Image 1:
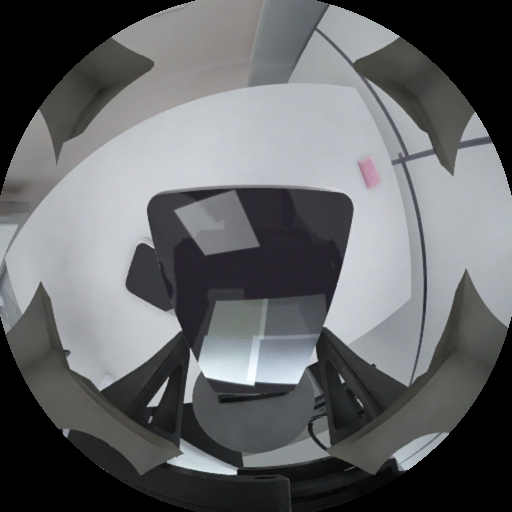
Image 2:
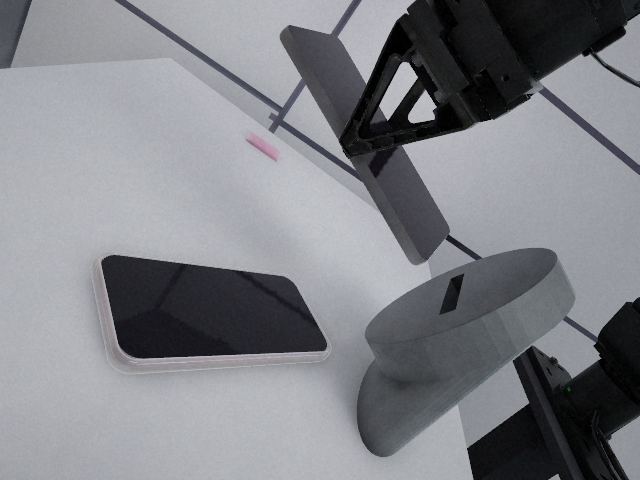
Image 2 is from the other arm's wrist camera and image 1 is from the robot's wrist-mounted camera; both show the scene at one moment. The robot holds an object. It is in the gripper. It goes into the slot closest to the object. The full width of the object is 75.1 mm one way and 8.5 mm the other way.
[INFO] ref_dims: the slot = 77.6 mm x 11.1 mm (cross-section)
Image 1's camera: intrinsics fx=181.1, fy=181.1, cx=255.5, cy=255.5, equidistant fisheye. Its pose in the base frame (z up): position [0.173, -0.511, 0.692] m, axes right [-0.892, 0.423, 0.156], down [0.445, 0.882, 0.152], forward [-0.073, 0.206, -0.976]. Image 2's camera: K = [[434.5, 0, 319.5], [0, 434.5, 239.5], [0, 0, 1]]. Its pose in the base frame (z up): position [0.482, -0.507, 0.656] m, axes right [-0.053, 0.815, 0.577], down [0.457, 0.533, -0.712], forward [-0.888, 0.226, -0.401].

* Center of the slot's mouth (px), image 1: (253,395)
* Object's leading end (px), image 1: (253,390)
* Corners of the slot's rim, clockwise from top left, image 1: (217,394), (287,385), (289,393), (218,403)
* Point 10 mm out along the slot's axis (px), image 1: (253,393)
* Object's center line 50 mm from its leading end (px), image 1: (253,368)
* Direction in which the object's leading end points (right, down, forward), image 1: [0.00, 0.88, 0.47]
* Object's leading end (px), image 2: (434,248)
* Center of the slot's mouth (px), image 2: (452,291)
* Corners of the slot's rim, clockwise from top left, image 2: (450,278), (464,273), (455,309), (438,315)
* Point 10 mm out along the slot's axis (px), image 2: (446,278)
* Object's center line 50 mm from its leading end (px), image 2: (397,185)
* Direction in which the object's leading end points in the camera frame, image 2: [0.51, 0.86, 0.01]
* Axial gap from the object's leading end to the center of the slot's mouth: 32.3 mm
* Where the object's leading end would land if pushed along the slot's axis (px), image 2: (455,291)
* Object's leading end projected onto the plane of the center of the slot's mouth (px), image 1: (253,397)
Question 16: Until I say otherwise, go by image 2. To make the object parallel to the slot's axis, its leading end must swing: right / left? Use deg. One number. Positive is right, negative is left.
-3
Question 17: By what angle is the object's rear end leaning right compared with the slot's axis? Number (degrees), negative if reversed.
-3
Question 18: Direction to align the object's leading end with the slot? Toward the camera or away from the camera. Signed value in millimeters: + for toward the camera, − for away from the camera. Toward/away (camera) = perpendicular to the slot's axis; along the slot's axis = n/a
-1.0
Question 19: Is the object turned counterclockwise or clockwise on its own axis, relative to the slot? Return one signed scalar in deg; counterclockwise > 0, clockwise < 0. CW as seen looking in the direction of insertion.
-8
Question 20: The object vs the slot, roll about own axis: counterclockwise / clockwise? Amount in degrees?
Clockwise, 8°
